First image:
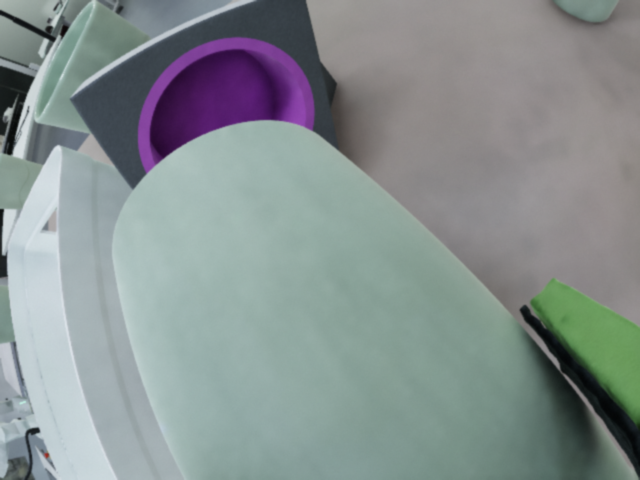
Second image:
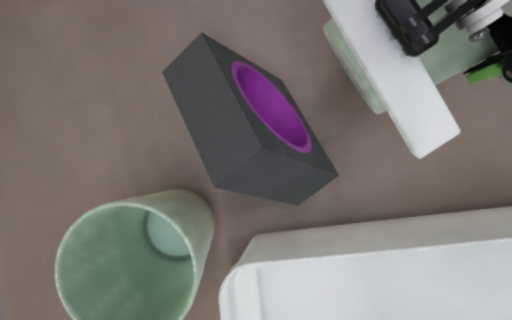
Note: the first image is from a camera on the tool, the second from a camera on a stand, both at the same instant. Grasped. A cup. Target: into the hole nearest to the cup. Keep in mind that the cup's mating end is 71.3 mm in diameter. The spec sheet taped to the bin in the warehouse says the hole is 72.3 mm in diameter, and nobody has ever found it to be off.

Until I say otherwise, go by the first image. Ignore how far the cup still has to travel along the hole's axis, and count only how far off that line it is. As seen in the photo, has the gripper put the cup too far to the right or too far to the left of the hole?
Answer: It has put it too far to the left.

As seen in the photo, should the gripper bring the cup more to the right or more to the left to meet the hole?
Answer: It should bring it more to the right.

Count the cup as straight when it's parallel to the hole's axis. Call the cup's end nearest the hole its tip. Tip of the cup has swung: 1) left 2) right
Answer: 1

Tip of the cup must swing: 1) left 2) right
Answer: 2

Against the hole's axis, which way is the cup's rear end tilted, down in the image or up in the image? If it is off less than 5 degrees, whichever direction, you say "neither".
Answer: Down

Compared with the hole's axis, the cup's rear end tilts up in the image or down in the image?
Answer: Down
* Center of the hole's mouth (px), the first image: (233, 132)
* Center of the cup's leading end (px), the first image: (232, 225)
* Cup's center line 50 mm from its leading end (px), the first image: (339, 390)
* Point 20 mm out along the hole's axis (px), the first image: (249, 148)
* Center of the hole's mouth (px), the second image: (273, 106)
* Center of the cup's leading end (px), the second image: (348, 71)
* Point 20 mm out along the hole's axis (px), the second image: (294, 87)
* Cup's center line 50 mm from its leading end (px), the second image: (418, 27)
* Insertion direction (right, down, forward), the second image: [-0.72, 0.59, 0.37]
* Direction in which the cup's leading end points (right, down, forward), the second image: [-0.84, 0.52, 0.17]
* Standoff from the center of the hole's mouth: 57.1 mm
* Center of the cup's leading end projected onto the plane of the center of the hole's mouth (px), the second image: (282, 126)
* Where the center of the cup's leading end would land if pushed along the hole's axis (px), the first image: (189, 149)

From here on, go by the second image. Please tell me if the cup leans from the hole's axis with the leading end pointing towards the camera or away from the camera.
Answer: Towards

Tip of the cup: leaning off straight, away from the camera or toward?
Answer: Toward
